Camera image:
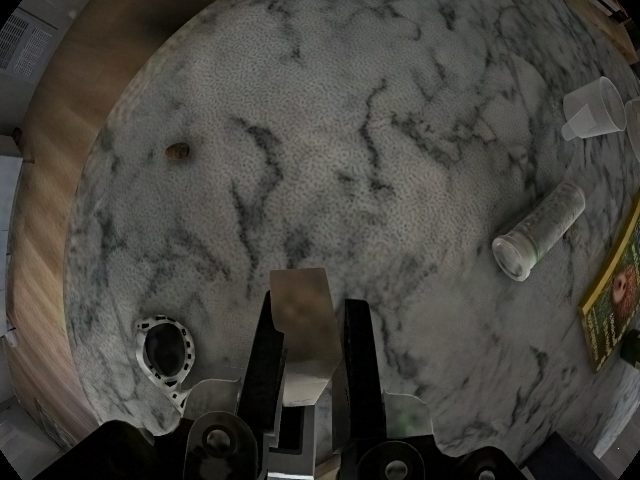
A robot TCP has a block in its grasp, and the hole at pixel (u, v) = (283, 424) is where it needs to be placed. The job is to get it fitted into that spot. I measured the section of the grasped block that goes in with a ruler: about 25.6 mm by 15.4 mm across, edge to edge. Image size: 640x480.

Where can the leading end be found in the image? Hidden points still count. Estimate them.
(295, 381)

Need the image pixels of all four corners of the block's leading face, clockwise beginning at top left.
(278, 359), (307, 356), (315, 404), (283, 408)

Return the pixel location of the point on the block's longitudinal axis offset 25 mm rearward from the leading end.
(295, 369)

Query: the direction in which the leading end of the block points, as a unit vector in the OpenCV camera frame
[-0.08, 0.68, 0.73]

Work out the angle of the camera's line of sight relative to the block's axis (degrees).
12

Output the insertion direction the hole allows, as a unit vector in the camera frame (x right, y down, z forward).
[0.00, 0.82, 0.57]

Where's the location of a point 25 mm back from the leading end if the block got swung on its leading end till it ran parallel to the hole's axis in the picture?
(291, 357)

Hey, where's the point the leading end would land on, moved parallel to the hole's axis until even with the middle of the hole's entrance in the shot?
(297, 392)

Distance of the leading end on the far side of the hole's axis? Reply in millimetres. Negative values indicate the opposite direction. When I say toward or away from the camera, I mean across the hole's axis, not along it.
+15.6

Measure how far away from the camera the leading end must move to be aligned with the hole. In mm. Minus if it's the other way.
-15.6

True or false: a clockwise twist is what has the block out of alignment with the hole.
False

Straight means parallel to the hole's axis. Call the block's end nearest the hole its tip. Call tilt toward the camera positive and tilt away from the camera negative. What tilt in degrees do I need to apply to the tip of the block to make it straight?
+13°

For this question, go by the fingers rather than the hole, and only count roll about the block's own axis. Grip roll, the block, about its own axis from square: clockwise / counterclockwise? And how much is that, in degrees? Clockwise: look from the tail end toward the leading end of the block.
12° counterclockwise

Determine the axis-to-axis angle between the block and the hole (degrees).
13
